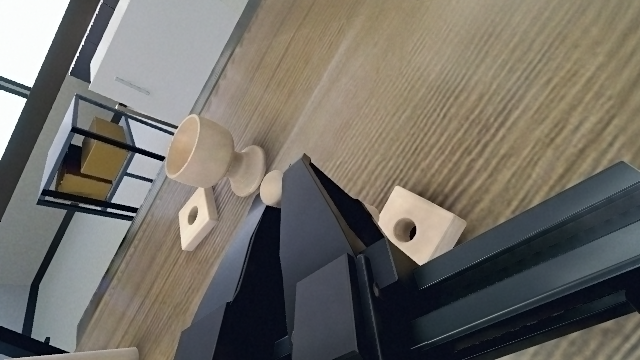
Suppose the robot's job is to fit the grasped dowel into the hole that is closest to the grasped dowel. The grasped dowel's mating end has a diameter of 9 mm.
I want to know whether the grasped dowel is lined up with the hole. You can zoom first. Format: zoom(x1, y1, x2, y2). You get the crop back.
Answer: zoom(330, 150, 430, 250)
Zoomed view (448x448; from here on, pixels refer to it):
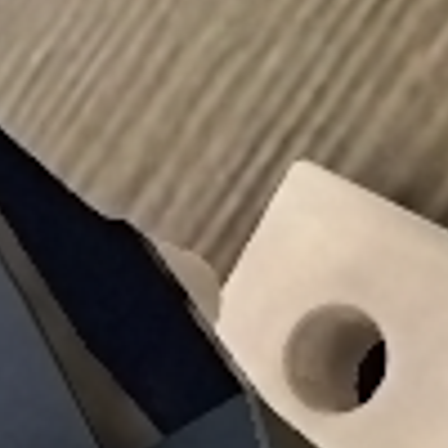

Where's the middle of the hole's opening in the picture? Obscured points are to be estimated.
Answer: [332, 357]

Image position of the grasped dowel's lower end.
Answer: [174, 303]

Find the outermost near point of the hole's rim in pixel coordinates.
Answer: [381, 376]

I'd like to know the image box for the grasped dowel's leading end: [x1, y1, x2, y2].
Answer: [127, 250, 223, 358]

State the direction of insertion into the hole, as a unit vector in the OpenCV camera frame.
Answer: [0.66, 0.29, 0.70]

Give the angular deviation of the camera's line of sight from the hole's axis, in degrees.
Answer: 28

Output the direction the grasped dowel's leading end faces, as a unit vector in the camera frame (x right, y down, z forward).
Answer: [0.61, 0.25, 0.75]

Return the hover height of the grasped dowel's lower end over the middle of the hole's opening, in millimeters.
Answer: 20.4

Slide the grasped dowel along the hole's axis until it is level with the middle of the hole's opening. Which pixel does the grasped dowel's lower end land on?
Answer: [292, 347]

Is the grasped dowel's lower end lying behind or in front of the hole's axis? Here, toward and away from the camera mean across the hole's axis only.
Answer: behind

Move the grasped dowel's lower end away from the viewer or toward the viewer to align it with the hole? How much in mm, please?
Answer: 4.1 mm toward

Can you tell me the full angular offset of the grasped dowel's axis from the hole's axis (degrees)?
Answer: 4

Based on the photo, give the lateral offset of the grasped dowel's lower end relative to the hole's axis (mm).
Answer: 4.1
